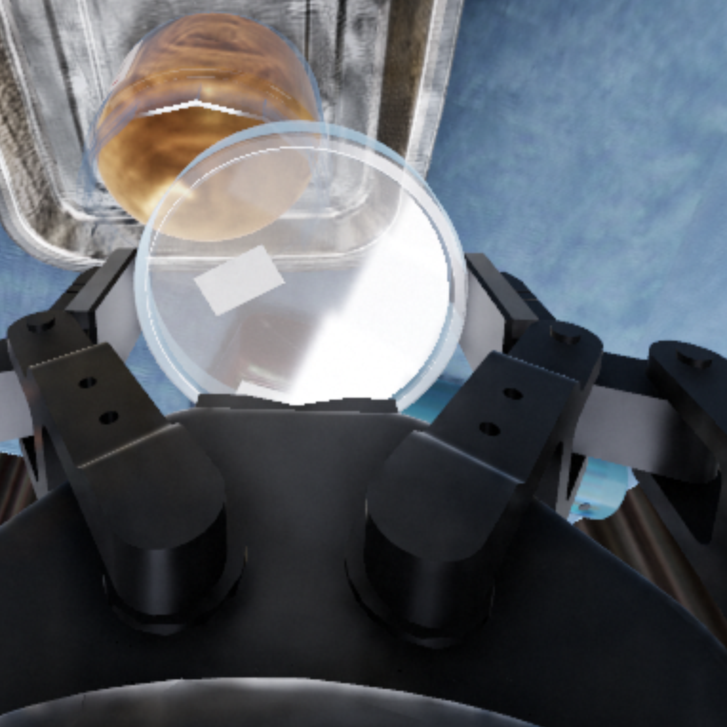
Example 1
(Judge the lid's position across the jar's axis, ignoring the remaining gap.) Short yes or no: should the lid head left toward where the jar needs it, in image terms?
Yes
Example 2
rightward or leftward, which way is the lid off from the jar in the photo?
rightward
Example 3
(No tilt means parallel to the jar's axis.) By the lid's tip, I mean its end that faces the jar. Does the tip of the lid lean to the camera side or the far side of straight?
It leans to the far side, by 21°.
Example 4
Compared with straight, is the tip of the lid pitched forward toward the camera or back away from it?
The tip is pitched back away from the camera.
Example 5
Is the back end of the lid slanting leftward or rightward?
It slants leftward.
